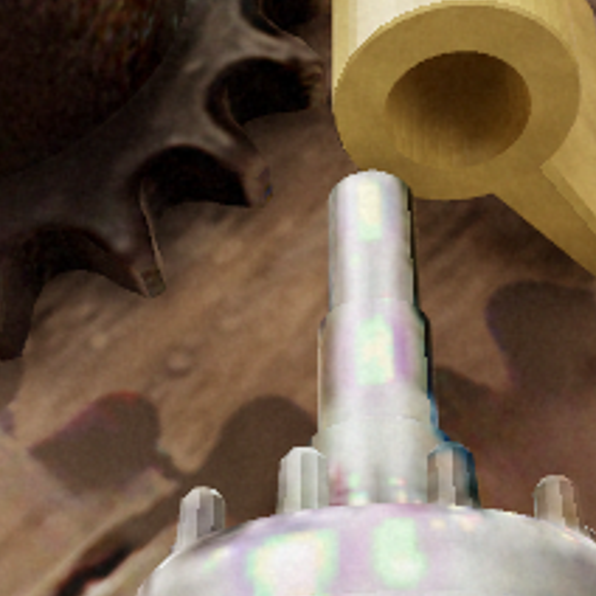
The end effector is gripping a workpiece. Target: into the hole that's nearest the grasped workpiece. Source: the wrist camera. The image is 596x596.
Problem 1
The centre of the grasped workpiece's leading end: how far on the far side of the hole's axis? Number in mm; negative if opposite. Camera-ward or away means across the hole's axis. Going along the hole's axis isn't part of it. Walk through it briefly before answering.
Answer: Leading end at (371, 197), hole at (456, 114)
Gap along the axis ≈ 9.8 mm
Pushed straight in, it lands at (369, 142)
Its miss has a component of 21.0 px away from the camera
Scale that way ≈ 5.8 px/mm
Offset = 21.0 / 5.8 = 3.6 mm
Answer: 3.6
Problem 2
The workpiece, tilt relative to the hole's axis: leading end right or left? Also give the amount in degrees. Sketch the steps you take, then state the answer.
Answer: Leading end at (371, 197)
50 mm back along its center line: (382, 553)
If it were straight, that would be at (379, 554)
The difference has a component of 3.1 px right
At about 9.18 px/mm, that's 3.1 / 9.18 = 0.3 mm
Its rear end leans asin(0.3 / 50) = 0° that way
Answer: 0 degrees
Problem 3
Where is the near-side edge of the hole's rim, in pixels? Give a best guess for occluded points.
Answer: (457, 51)
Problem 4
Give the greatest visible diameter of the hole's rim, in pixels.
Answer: 149 px
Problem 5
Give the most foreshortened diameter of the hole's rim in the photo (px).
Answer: 116 px
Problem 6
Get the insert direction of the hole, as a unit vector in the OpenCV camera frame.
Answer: [-0.02, -0.91, 0.41]
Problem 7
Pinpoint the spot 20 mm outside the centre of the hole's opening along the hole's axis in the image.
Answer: (466, 234)
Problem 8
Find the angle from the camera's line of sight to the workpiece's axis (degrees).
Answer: 47 degrees
